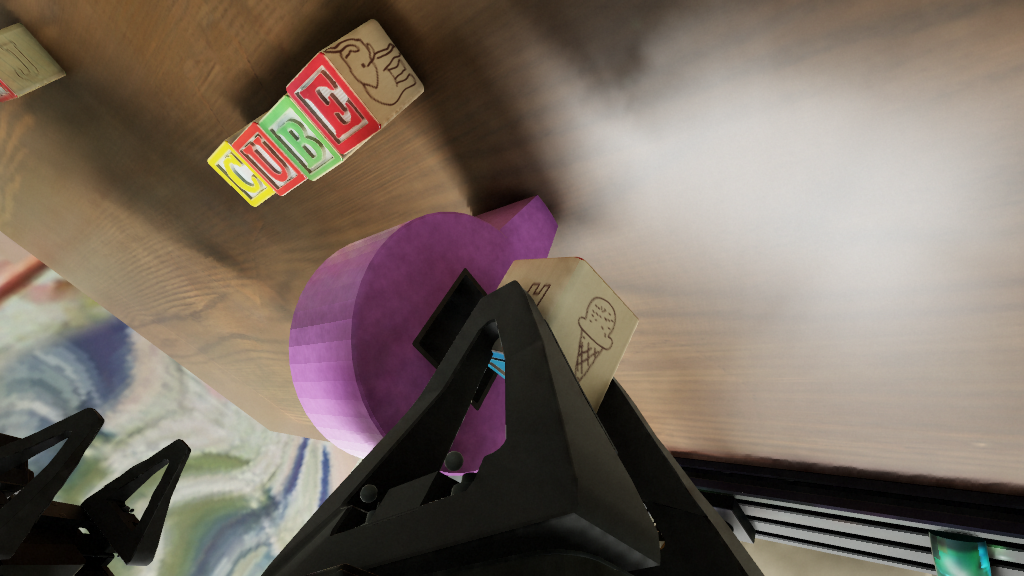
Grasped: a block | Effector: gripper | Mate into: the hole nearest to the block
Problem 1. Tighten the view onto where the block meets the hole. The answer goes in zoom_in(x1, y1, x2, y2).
zoom_in(380, 170, 680, 470)
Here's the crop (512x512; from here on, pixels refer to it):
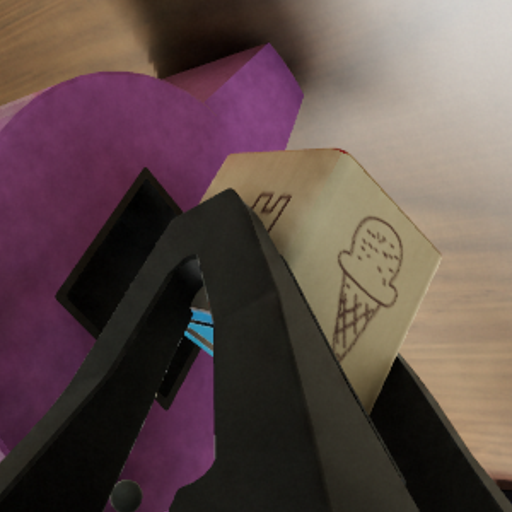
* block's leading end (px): [237, 271]
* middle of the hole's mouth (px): [156, 287]
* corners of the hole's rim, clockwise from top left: [146, 177], [230, 280], [166, 399], [65, 295]
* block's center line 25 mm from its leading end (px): [337, 284]
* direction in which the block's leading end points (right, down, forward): [-0.60, -0.01, 0.80]
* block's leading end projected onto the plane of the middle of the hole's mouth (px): [150, 280]
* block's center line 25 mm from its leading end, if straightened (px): [354, 259]
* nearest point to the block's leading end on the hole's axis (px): [243, 278]

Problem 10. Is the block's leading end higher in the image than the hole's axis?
yes

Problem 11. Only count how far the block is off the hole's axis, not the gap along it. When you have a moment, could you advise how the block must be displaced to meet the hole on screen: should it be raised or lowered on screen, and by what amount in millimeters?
Lowered, 1.4 mm

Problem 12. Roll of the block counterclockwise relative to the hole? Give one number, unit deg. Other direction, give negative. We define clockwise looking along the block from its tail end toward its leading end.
8.4

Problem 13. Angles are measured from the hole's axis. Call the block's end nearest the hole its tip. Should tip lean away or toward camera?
toward

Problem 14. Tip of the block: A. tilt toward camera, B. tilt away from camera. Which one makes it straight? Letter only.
A

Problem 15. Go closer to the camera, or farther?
Farther.

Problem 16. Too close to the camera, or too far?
Too close.
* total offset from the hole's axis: 2.0 mm
